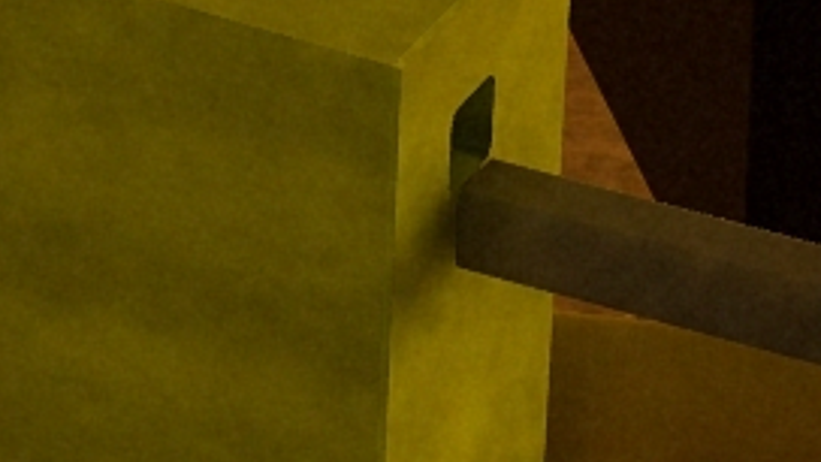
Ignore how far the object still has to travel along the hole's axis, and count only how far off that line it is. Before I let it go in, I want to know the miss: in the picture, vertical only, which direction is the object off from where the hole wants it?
Down
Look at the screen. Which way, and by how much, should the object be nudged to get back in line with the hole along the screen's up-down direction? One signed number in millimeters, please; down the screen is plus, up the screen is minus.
-5.7 mm
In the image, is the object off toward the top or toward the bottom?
Bottom
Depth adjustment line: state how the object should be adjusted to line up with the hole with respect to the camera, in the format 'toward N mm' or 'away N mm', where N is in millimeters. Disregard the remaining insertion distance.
toward 1.8 mm
